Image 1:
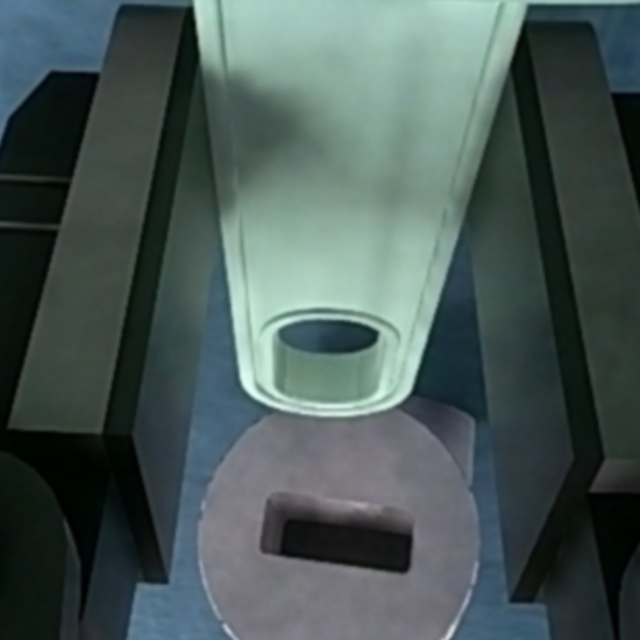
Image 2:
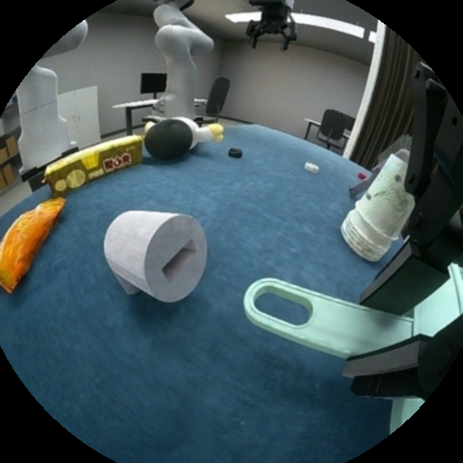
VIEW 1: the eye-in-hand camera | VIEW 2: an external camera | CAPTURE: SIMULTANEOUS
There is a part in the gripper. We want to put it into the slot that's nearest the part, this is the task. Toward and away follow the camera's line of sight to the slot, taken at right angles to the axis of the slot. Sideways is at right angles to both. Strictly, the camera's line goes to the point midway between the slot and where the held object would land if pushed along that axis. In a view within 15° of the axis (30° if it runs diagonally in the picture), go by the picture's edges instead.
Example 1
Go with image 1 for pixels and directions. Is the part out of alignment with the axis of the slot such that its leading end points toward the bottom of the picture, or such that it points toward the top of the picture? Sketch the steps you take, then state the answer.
Leading end at (324, 390)
50 mm back along its center line: (344, 171)
If it were straight, that would be at (283, 230)
The difference has a component of 59.3 px toward the top of the picture
At about 10.39 px/mm, that's 59.3 / 10.39 = 5.7 mm
Its back end leans asin(5.7 / 50) = 7° that way, so its leading end points toward the bottom of the picture
Final answer: Down
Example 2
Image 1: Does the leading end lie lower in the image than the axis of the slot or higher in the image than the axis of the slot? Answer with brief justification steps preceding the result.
Leading end at (324, 390), slot at (337, 531)
Gap along the axis ≈ 30.3 mm
Pushed straight in, it lands at (338, 444)
Its miss has a component of 86.8 px toward the top of the picture
Scale that way ≈ 6.89 px/mm
Offset = 86.8 / 6.89 = 12.6 mm
Final answer: Higher
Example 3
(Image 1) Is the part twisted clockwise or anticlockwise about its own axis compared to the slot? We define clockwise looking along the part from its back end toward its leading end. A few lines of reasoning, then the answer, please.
Across its leading end, its midline runs from (281, 387) to (366, 392)
Matched to the slot, that would run from (282, 383) to (366, 396)
So it's rolled about 6° anticlockwise
Final answer: Anticlockwise
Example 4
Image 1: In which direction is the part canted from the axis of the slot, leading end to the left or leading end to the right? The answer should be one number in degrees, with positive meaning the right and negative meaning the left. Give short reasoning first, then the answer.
Leading end at (324, 390)
50 mm back along its center line: (344, 171)
If it were straight, that would be at (283, 230)
The difference has a component of 60.2 px to the right
At about 11.55 px/mm, that's 60.2 / 11.55 = 5.2 mm
Its back end leans asin(5.2 / 50) = 6° that way, so its leading end points to the left
Final answer: -6
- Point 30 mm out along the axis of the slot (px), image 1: (322, 493)
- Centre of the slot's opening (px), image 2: (180, 260)
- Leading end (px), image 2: (247, 293)
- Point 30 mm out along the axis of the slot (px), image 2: (240, 276)
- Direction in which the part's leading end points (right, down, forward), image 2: [-0.85, -0.27, 0.45]
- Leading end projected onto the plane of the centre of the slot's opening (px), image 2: (191, 276)
